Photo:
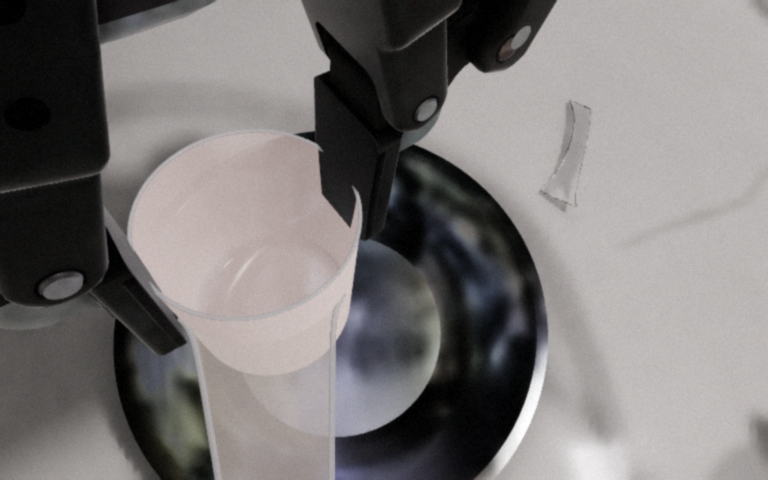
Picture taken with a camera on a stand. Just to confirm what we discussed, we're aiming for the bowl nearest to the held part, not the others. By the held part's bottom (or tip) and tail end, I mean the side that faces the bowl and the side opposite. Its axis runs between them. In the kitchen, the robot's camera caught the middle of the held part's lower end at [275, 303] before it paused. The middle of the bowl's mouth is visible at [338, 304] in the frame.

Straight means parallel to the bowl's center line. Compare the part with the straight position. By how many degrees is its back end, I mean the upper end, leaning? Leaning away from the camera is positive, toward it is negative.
+6°
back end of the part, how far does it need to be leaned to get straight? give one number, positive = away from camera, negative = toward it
-6°
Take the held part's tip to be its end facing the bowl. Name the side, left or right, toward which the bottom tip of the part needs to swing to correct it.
right
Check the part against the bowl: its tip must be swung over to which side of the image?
Right
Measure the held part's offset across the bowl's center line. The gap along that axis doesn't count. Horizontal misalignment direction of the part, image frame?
left
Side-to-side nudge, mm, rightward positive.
18.1 mm
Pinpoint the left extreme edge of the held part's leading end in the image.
[200, 322]
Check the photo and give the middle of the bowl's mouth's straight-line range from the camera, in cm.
14.9 cm
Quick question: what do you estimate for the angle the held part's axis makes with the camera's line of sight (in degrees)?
24°
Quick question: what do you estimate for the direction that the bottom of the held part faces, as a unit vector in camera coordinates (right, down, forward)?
[-0.08, 0.51, 0.86]
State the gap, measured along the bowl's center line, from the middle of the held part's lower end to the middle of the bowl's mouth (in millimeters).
4.5 mm
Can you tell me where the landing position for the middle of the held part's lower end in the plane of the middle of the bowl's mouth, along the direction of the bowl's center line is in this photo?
[277, 307]
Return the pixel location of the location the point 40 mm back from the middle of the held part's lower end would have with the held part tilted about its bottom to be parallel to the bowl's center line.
[250, 251]
